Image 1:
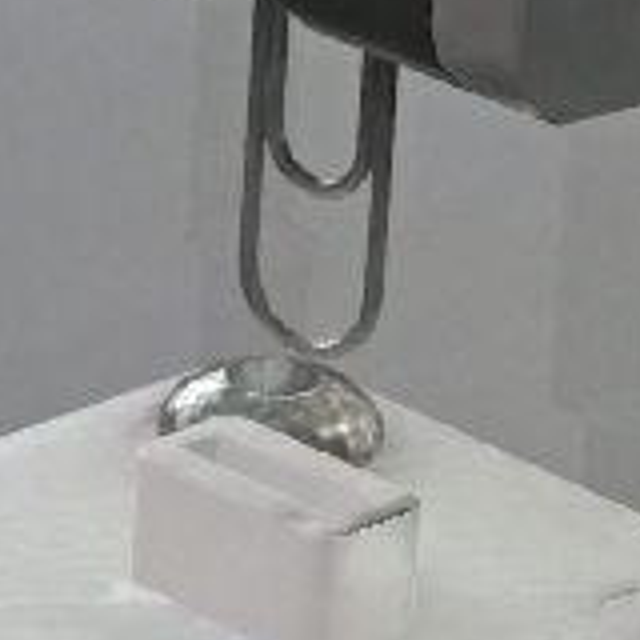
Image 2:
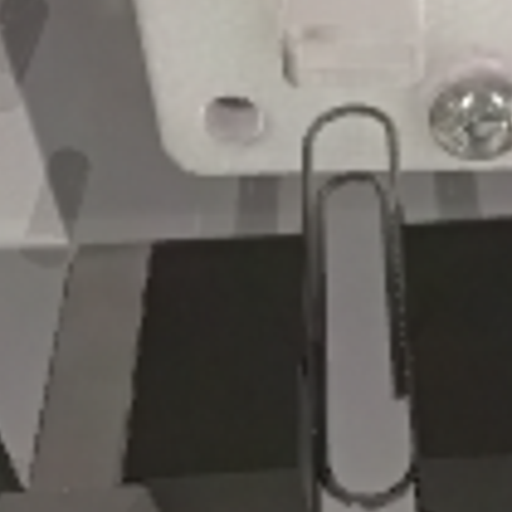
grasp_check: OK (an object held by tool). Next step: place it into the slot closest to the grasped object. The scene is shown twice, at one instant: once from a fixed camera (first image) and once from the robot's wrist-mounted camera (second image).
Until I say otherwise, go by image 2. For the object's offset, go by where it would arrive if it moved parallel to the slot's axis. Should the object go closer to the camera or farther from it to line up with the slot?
Closer
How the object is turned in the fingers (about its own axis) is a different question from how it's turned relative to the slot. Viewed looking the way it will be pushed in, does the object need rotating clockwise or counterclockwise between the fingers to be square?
clockwise
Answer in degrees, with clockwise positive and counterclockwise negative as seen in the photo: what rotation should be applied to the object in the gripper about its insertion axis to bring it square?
+6°
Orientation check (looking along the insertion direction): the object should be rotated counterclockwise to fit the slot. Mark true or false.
False
